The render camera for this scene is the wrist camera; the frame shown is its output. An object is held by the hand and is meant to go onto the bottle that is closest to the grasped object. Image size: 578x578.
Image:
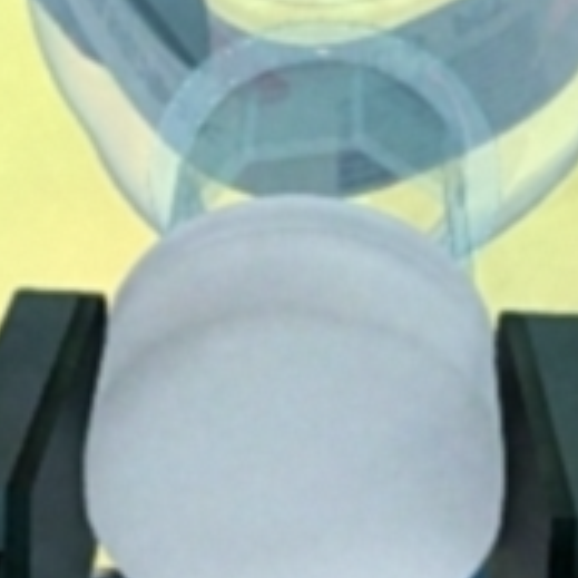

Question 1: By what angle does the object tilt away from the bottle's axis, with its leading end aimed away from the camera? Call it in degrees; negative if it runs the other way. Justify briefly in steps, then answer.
Leading end at [299, 358]
10 mm back along its center line: [295, 438]
If it were straight, that would be at [295, 430]
The difference has a component of 8.9 px farther from the camera
At about 10.84 px/mm, that's 8.9 / 10.84 = 0.8 mm
Its back end leans asin(0.8 / 10) = 5° that way, so its leading end points closer to the camera
So: -5

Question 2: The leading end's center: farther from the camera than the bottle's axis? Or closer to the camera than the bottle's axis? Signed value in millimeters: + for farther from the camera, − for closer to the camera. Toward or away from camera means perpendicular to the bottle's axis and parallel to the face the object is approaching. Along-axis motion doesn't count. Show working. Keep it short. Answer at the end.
Leading end at [299, 358], bottle at [322, 271]
Gap along the axis ≈ 6.9 mm
Pushed straight on, it lands at [301, 313]
Its miss has a component of 43.3 px farther from the camera
Scale that way ≈ 10.25 px/mm
Offset = 43.3 / 10.25 = 4.2 mm
So: 4.2

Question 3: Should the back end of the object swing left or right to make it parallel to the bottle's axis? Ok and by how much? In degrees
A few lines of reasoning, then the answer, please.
Leading end at [299, 358]
10 mm back along its center line: [295, 438]
If it were straight, that would be at [295, 430]
The difference has a component of 0.5 px right
At about 13.0 px/mm, that's 0.5 / 13.0 = 0.0 mm
Its back end leans asin(0.0 / 10) = 0° that way
So: 0°

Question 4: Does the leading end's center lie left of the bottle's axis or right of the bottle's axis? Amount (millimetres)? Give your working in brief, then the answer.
Leading end at [299, 358], bottle at [322, 271]
Gap along the axis ≈ 6.9 mm
Pushed straight on, it lands at [301, 313]
Its miss has a component of 18.8 px left
Scale that way ≈ 11.89 px/mm
Offset = 18.8 / 11.89 = 1.6 mm
So: Left, 1.6 mm
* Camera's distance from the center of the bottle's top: 16.8 cm
